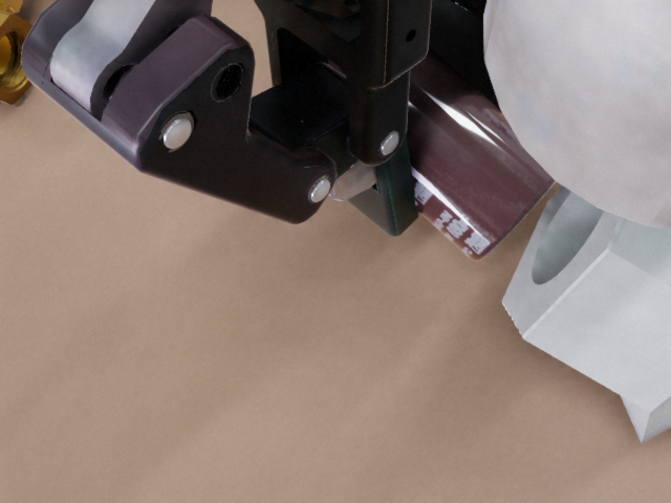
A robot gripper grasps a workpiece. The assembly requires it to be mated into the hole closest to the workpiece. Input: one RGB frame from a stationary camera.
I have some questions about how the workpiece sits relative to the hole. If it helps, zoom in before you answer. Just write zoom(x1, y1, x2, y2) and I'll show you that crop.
zoom(300, 70, 630, 400)
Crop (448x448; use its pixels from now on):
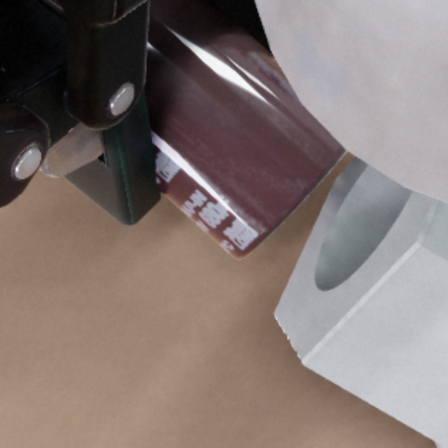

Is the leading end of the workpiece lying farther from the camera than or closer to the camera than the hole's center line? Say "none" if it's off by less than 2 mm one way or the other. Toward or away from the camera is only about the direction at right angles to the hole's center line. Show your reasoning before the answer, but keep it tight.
Leading end at (299, 198), hole at (370, 206)
Gap along the axis ≈ 7.7 mm
Pushed straight in, it lands at (337, 221)
Its miss has a component of 19.3 px farther from the camera
Scale that way ≈ 1.67 px/mm
Offset = 19.3 / 1.67 = 11.6 mm
Answer: farther

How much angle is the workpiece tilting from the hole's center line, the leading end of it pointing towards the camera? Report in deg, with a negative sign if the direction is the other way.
10

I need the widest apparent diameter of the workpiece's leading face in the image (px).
177

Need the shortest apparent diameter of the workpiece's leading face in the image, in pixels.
10

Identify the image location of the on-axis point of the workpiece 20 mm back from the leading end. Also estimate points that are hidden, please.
(210, 118)

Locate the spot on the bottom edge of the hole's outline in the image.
(318, 288)

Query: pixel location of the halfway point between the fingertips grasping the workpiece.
(161, 114)

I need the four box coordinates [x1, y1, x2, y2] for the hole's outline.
[314, 123, 430, 291]

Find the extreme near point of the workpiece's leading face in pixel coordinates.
(305, 199)

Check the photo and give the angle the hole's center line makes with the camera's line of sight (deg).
74

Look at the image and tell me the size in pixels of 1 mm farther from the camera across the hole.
1.8

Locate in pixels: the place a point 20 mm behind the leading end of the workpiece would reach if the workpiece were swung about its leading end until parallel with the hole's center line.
(197, 138)
